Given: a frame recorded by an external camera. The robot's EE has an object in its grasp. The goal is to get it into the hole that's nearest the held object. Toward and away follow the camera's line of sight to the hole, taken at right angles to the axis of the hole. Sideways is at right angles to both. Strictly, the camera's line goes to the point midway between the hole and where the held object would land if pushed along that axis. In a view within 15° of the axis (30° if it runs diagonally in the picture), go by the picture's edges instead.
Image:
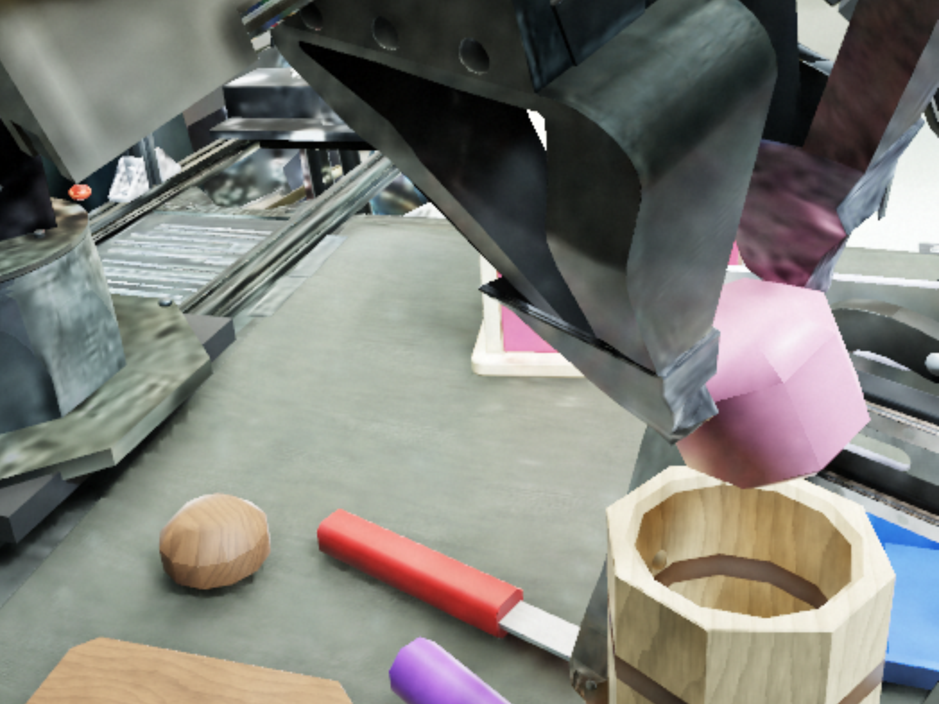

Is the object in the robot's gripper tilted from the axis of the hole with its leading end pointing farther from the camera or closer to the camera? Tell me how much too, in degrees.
8° farther
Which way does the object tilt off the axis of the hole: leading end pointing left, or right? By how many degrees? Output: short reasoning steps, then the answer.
Leading end at (781, 443)
20 mm back along its center line: (736, 343)
If it were straight, that would be at (788, 328)
The difference has a component of 51.5 px left
At about 7.21 px/mm, that's 51.5 / 7.21 = 7.1 mm
Its upper end leans asin(7.1 / 20) = 21° that way, so its leading end points right
Answer: 21° right
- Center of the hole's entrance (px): (742, 540)
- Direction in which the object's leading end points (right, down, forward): [0.48, 0.80, 0.37]
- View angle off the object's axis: 52°
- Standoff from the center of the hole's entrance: 18.4 mm
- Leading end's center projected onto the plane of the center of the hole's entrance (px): (775, 539)
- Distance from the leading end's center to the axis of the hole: 5.1 mm
